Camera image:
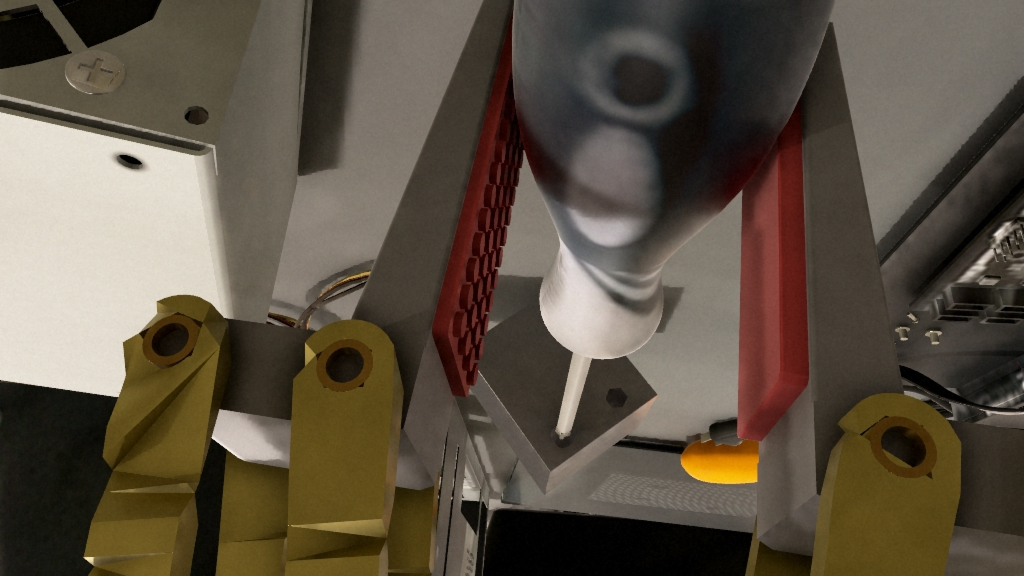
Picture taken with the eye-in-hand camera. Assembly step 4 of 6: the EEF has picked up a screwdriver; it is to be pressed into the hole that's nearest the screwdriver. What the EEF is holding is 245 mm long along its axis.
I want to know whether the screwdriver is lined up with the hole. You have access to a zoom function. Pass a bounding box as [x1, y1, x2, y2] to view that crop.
[520, 380, 620, 480]
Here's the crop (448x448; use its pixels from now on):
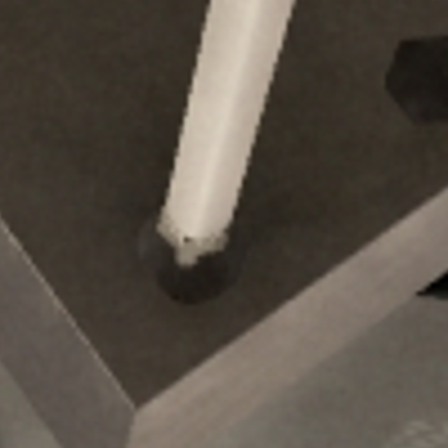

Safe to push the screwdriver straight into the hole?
Yes. It's lined up and straight, so push it straight in.
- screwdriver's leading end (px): [188, 247]
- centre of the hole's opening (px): [193, 248]
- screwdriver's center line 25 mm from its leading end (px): [206, 169]
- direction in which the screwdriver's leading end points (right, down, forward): [0.00, 0.44, 0.90]
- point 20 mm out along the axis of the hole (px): [210, 187]

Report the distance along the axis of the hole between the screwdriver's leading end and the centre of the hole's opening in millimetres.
Hard to tell from nearly end-on: probably 0 to 9 mm. A side view would settle it.
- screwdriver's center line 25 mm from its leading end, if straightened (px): [208, 170]
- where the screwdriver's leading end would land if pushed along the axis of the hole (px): [188, 249]
